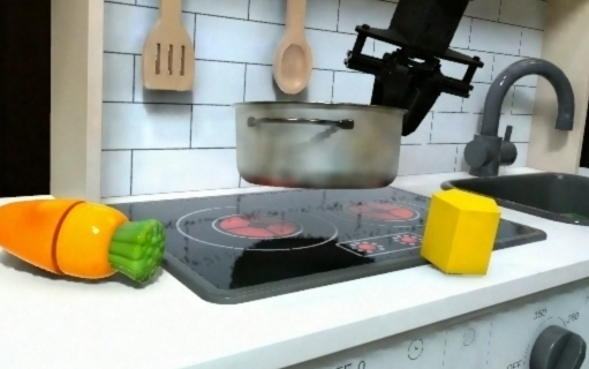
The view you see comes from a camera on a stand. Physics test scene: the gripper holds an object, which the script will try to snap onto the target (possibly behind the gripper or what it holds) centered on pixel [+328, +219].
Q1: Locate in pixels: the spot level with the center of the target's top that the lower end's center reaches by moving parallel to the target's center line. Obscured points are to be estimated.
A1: [314, 224]

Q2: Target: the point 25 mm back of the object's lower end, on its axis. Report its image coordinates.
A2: [318, 148]

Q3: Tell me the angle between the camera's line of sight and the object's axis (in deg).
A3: 86.5

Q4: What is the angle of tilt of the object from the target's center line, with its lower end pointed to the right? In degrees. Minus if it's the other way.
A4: +2.4

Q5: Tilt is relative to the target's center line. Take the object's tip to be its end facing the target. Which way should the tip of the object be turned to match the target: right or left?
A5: Left

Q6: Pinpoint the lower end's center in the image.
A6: [317, 184]

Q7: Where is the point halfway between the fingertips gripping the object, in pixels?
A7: [388, 127]

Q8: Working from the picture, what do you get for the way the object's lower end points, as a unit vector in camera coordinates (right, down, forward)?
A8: [-0.03, 1.00, 0.01]

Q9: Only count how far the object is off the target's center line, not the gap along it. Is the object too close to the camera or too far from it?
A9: Too close

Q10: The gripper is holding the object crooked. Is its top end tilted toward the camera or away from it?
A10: away

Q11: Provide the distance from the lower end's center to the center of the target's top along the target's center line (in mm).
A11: 28.3
